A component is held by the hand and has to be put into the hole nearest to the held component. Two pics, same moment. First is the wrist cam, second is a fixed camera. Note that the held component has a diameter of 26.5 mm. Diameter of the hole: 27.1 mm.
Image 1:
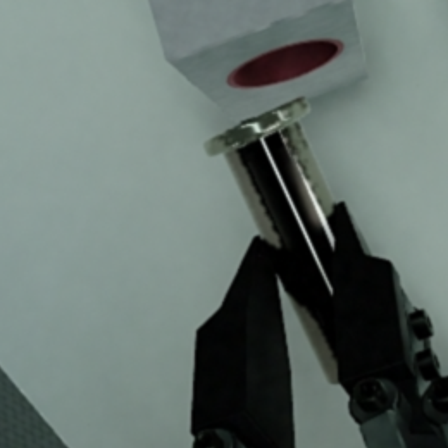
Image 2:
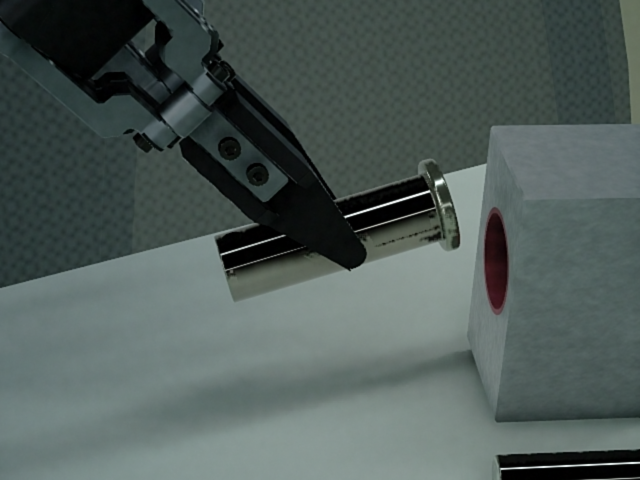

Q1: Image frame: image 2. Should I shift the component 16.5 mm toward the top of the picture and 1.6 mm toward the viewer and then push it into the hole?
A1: No. That move goes the wrong way. Swing the component's rear end 15.4 degrees toward the top of the picture and 2.6 degrees toward the viewer, pivoting on its leading end. Move the component 16.5 mm toward the bottom of the picture and 1.6 mm toward the viewer. Then push it straight in.
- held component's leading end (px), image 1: [252, 118]
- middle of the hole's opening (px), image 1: [285, 65]
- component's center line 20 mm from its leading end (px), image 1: [287, 196]
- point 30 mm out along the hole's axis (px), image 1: [320, 179]
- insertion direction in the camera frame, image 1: [-0.28, -0.95, 0.11]
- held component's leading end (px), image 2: [445, 203]
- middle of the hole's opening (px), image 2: [495, 261]
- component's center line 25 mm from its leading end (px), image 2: [360, 228]
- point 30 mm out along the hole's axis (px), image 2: [389, 263]
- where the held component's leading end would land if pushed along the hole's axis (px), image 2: [493, 202]
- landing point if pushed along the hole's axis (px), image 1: [236, 64]
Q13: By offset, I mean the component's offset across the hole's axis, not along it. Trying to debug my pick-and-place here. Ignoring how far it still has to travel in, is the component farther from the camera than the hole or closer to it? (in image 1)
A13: Closer
